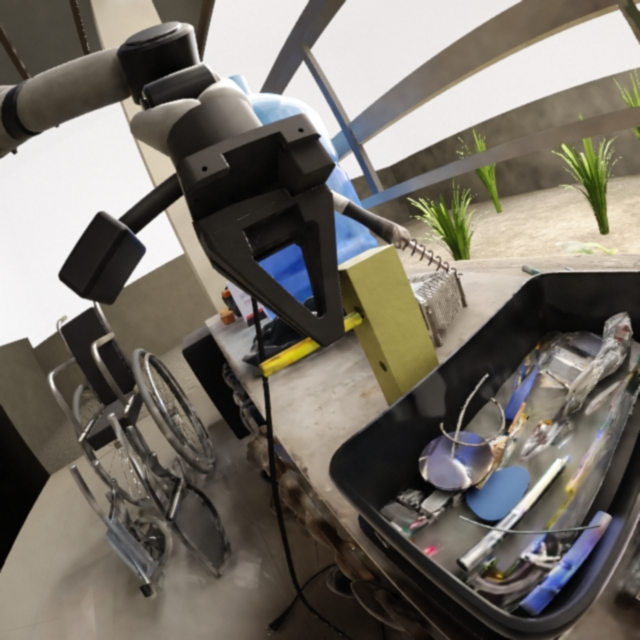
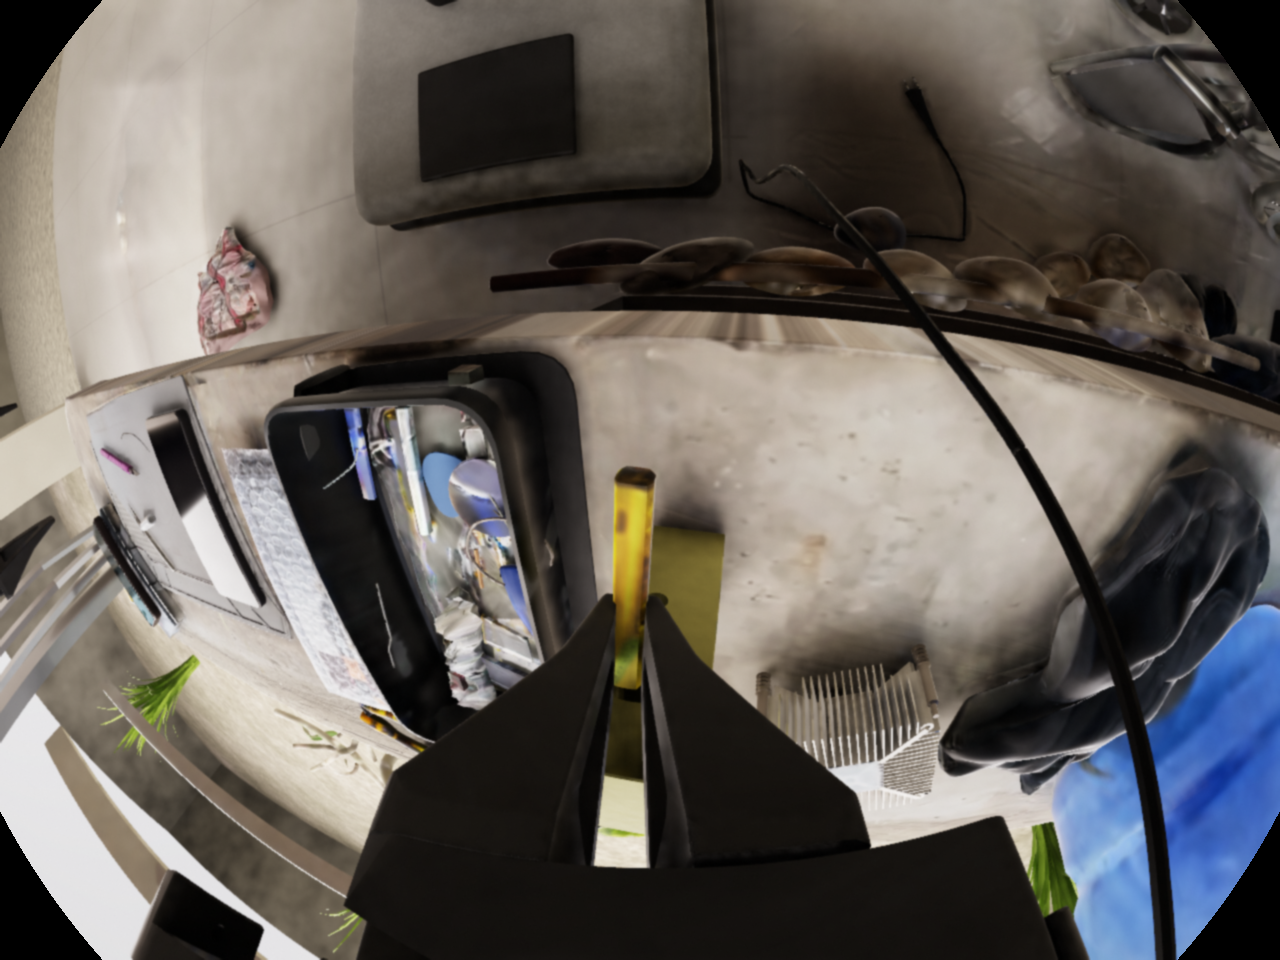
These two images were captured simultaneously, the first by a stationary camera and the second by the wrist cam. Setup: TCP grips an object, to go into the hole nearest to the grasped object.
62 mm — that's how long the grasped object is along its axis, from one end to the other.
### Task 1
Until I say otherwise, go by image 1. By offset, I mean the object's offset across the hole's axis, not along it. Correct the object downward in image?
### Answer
No
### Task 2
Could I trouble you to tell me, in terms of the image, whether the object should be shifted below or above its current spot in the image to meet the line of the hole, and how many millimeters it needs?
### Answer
Above, 2 mm
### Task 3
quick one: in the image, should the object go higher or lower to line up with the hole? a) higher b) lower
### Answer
a
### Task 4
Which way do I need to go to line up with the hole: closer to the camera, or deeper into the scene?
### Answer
Deeper into the scene.
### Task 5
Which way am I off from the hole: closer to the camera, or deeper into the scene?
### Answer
Closer to the camera.
